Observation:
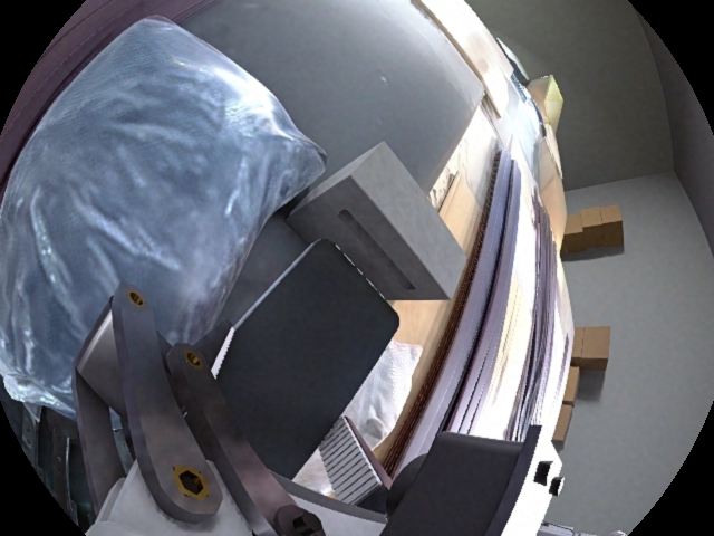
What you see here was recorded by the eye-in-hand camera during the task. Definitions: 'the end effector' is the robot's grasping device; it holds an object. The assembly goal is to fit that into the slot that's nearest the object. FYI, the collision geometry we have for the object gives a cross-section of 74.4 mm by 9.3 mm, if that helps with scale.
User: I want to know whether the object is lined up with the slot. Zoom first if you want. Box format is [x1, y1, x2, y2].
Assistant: [130, 150, 470, 490]
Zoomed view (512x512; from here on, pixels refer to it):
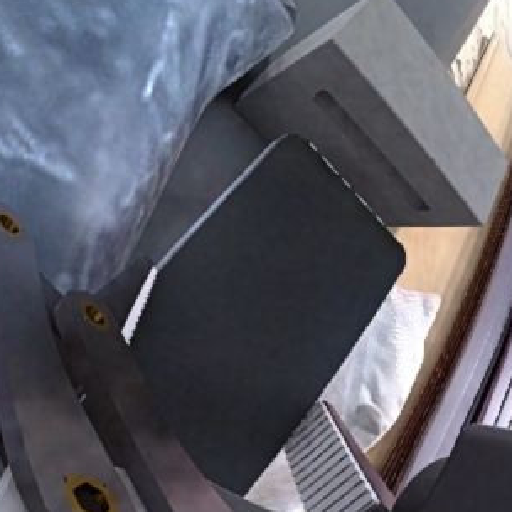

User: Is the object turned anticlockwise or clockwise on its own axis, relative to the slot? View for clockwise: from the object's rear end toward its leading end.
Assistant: anticlockwise

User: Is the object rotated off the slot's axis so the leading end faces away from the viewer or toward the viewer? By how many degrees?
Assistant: 4° away

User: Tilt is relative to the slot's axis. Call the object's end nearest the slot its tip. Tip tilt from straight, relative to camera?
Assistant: 4° away from the camera.

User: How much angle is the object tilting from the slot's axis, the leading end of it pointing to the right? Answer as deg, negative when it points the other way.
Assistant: 5

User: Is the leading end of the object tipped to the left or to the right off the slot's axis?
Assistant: right

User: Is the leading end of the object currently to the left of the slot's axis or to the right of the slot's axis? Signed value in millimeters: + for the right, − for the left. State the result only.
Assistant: 0.8

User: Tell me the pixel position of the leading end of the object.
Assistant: x=352, y=195

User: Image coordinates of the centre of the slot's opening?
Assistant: x=375, y=156

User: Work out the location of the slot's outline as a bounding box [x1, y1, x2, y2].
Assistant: [309, 88, 432, 211]

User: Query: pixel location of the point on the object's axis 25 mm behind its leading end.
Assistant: x=317, y=242

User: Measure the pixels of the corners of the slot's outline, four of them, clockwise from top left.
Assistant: x=309, y=96, x=325, y=88, x=432, y=210, x=414, y=211

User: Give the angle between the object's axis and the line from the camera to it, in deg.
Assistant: 61

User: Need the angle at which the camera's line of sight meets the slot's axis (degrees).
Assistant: 58

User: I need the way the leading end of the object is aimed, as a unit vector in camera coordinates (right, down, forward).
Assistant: [0.54, -0.67, 0.51]

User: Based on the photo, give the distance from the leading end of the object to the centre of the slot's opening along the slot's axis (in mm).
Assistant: 24.0

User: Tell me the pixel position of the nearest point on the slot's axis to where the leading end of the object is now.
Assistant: x=348, y=198

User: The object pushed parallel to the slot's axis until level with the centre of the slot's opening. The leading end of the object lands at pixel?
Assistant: x=379, y=153
